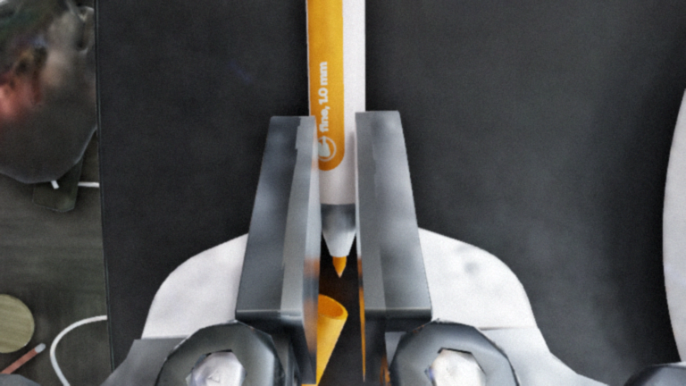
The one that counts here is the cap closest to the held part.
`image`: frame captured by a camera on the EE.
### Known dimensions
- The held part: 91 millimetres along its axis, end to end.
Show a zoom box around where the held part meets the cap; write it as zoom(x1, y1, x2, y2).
zoom(230, 126, 490, 386)
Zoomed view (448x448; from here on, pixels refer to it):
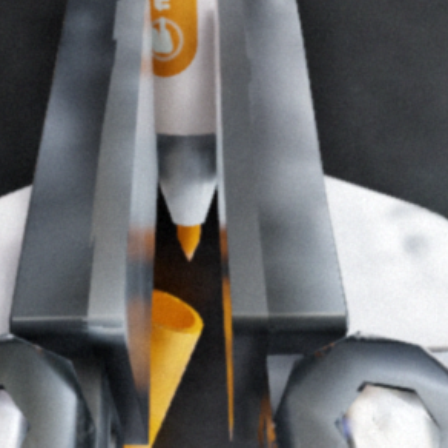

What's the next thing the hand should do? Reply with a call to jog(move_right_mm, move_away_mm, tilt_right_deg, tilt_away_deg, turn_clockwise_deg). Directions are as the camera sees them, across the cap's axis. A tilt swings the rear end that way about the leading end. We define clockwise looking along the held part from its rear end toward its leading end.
jog(-0.6, 3.2, 23, 4, 0)

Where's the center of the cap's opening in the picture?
(164, 309)

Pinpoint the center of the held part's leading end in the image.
(189, 262)

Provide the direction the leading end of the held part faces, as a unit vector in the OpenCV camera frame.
[0.02, 0.99, 0.17]

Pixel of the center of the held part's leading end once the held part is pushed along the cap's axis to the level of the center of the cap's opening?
(164, 321)

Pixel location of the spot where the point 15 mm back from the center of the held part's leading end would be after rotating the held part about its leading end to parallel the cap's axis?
(238, 144)
